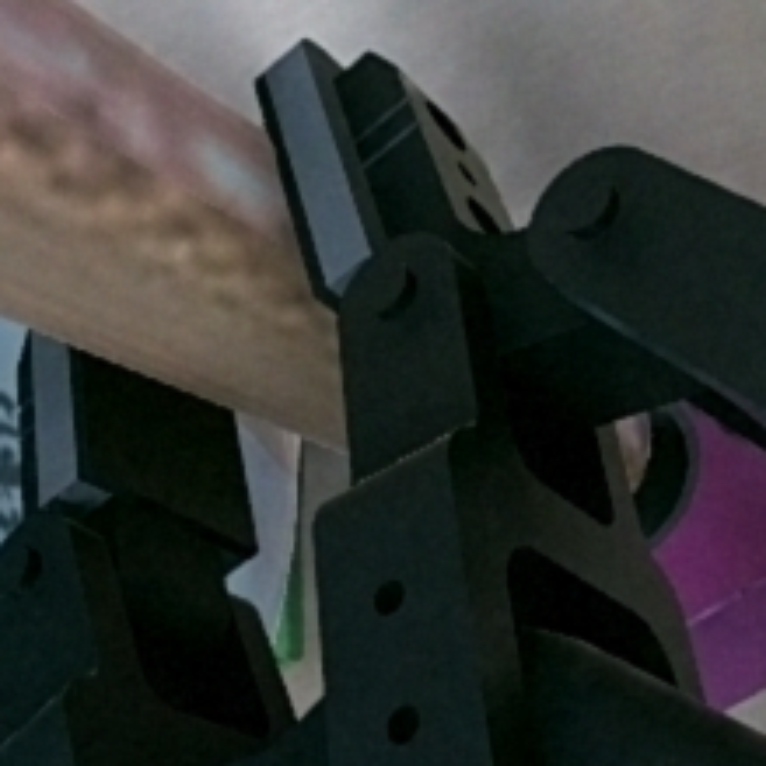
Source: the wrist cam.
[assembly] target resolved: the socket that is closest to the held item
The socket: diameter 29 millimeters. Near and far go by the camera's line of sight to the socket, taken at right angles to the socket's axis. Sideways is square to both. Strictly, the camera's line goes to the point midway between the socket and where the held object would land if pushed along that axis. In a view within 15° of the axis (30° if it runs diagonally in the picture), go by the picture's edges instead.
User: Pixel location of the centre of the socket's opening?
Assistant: [604, 477]
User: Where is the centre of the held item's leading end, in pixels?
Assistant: [573, 449]
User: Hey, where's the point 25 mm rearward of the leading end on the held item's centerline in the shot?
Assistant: [488, 404]
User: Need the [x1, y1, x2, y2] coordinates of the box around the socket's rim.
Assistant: [526, 396, 687, 562]
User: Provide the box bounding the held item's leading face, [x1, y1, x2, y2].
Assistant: [496, 364, 654, 536]
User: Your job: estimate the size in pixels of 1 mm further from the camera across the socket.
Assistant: 5.0
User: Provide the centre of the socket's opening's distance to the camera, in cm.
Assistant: 21.2 cm
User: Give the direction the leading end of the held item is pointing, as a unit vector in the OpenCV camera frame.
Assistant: [0.45, 0.26, 0.86]
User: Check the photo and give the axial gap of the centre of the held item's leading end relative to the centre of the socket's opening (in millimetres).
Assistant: 9.8
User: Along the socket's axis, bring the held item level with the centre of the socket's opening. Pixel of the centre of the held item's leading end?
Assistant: [602, 475]
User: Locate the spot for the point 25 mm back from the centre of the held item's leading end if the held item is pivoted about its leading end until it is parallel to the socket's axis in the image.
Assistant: [487, 373]
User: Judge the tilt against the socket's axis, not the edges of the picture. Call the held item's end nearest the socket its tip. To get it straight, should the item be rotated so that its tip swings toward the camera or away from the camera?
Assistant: Toward the camera
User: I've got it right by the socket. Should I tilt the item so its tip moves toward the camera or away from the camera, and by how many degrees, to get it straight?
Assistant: Tip toward the camera, 9°
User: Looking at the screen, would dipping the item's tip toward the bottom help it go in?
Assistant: Yes
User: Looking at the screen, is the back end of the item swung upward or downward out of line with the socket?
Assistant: downward
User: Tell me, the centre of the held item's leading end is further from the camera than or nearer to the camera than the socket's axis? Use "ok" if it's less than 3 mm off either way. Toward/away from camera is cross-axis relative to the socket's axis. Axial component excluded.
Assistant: ok
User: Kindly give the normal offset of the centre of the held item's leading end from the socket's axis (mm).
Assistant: 0.5
